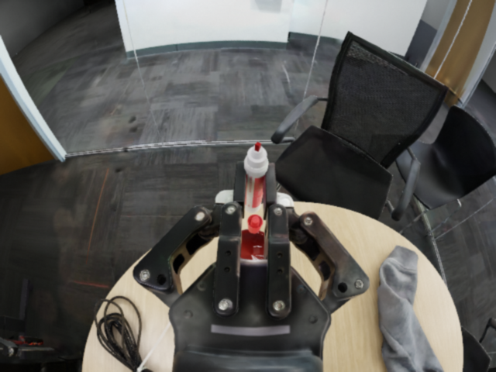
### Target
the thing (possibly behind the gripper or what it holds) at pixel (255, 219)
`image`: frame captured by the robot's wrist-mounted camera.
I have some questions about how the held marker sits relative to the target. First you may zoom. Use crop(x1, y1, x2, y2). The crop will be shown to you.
crop(210, 150, 310, 250)
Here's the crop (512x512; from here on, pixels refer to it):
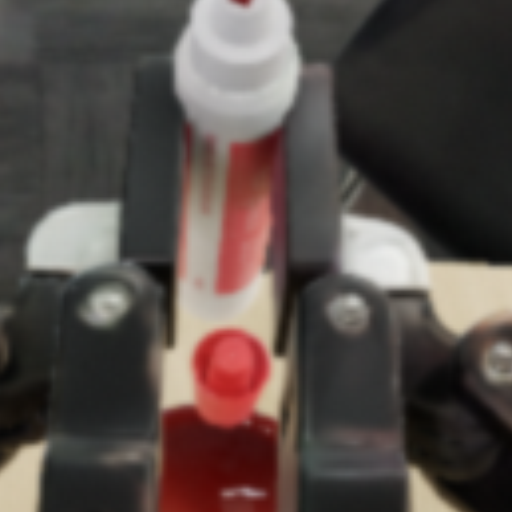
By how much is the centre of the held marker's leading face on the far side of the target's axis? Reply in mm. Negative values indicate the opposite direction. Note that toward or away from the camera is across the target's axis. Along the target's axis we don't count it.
-1.0
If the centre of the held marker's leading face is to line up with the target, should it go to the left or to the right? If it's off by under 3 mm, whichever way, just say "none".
right
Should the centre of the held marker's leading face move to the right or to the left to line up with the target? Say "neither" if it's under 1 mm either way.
right
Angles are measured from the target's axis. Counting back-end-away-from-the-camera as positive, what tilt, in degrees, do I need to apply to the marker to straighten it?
9.3 degrees
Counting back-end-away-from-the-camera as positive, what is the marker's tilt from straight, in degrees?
-9.3 degrees
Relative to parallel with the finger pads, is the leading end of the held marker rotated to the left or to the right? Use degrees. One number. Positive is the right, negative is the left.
0.0
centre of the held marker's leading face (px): (214, 280)
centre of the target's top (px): (233, 354)
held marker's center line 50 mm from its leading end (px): (224, 180)
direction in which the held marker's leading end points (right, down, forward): [-0.02, 0.41, 0.91]
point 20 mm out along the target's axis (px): (239, 315)
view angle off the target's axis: 25.1°
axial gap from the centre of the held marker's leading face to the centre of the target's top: 36.0 mm
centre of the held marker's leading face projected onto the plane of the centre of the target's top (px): (206, 354)
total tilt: 9.3°
